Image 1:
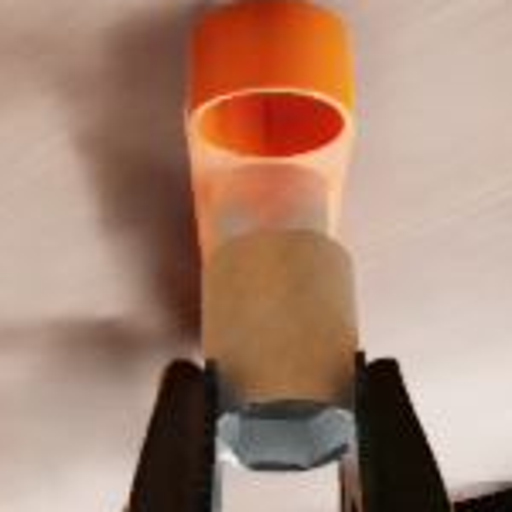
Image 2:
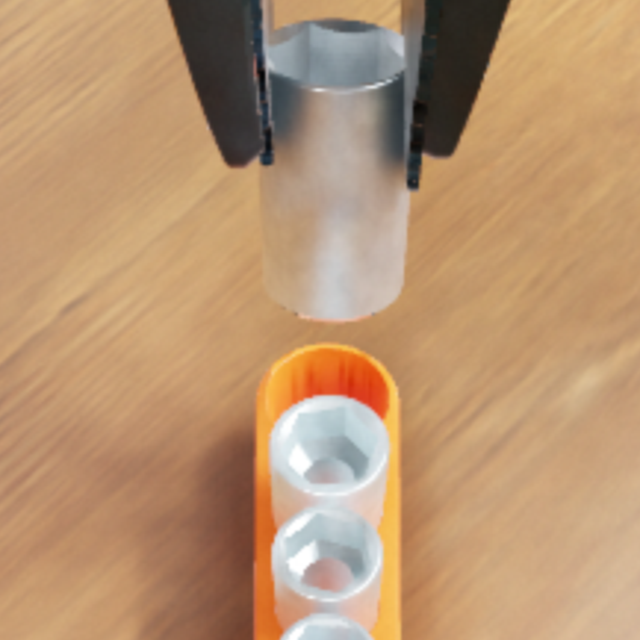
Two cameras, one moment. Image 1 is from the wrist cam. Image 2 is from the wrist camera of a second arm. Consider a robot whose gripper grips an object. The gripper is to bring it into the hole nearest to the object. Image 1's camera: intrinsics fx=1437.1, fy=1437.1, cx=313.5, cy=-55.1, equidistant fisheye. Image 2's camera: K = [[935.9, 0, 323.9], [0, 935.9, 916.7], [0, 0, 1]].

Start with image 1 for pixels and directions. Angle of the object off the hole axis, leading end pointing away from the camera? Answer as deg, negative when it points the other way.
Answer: 14
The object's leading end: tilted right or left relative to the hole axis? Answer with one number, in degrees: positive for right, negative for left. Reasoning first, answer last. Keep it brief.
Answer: Leading end at (278, 268)
20 mm back along its center line: (285, 434)
If it were straight, that would be at (282, 452)
The difference has a component of 3.7 px right
At about 10.22 px/mm, that's 3.7 / 10.22 = 0.4 mm
Its rear end leans asin(0.4 / 20) = 1° that way, so its leading end points left
Final answer: -1
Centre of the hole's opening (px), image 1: (270, 126)
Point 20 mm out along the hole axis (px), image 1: (273, 297)
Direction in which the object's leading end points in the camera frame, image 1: [-0.05, -0.66, 0.75]
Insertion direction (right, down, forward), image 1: [-0.03, -0.83, 0.56]
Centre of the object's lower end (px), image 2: (332, 284)
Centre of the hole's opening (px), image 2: (327, 397)
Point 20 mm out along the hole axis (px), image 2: (328, 255)
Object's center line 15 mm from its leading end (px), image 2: (336, 122)
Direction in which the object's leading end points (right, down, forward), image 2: [-0.02, 0.48, 0.88]
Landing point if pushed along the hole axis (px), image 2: (331, 399)
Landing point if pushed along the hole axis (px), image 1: (275, 127)
